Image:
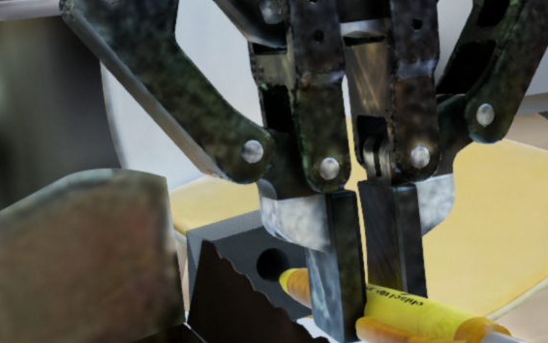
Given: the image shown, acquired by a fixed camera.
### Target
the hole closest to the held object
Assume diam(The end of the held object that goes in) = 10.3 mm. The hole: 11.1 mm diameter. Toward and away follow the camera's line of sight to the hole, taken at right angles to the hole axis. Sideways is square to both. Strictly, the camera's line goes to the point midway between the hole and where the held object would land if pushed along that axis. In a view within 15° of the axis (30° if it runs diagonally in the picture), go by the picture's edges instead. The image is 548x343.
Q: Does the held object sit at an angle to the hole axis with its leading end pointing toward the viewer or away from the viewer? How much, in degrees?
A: 0°
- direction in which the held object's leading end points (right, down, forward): [-0.30, -0.05, 0.95]
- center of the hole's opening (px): [273, 265]

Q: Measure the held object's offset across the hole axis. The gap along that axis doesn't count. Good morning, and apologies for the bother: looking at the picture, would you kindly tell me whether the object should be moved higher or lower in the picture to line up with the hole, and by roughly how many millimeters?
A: Higher, by 2 mm
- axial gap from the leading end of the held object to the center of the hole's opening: 10 mm
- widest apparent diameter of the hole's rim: 34 px
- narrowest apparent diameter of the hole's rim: 32 px
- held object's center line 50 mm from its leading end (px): [346, 299]
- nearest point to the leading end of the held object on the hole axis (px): [282, 268]

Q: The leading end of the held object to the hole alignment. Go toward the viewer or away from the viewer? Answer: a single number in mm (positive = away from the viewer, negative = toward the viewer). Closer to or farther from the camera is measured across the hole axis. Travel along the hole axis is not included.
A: -3

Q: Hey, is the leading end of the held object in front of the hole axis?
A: no
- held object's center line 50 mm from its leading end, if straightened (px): [343, 303]

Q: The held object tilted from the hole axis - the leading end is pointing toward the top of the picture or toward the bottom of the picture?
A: down
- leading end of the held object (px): [286, 279]
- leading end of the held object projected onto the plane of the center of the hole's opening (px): [277, 275]
